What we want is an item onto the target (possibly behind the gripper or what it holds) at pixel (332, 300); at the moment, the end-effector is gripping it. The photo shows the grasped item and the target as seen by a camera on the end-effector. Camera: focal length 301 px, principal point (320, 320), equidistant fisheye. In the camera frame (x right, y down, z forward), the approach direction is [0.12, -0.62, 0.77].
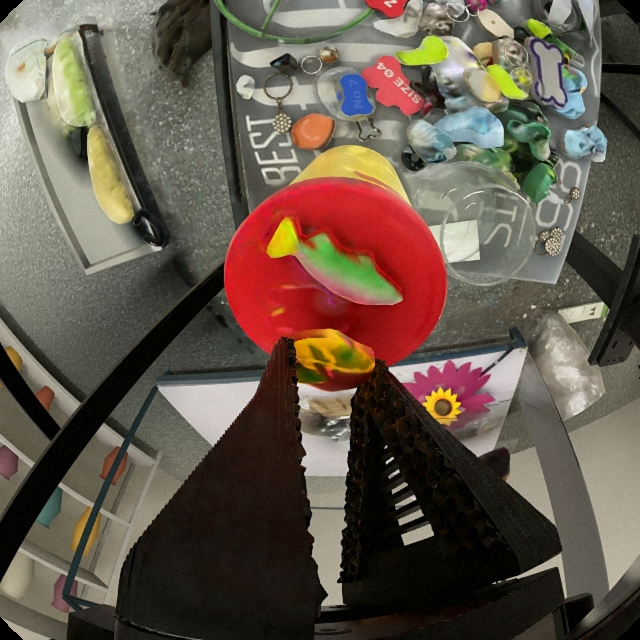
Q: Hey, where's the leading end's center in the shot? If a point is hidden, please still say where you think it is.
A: (326, 357)
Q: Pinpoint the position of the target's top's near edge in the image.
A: (347, 187)
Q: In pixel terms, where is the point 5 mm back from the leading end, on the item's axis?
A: (326, 368)
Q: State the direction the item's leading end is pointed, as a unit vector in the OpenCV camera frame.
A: [0.05, -0.63, 0.78]
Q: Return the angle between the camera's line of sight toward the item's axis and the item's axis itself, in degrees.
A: 46°
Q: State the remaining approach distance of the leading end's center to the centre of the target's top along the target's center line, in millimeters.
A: 22 mm
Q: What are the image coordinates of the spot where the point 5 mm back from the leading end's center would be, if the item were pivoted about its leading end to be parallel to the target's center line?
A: (325, 368)
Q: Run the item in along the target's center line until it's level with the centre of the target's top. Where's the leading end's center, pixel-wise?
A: (332, 316)
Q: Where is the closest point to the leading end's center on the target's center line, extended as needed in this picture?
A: (326, 341)
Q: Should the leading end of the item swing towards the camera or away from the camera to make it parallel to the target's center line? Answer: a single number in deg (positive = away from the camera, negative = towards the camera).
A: 0
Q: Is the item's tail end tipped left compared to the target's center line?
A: no
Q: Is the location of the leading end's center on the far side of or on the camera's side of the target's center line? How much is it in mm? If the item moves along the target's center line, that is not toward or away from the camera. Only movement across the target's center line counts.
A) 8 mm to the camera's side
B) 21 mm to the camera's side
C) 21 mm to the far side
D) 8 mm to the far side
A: D
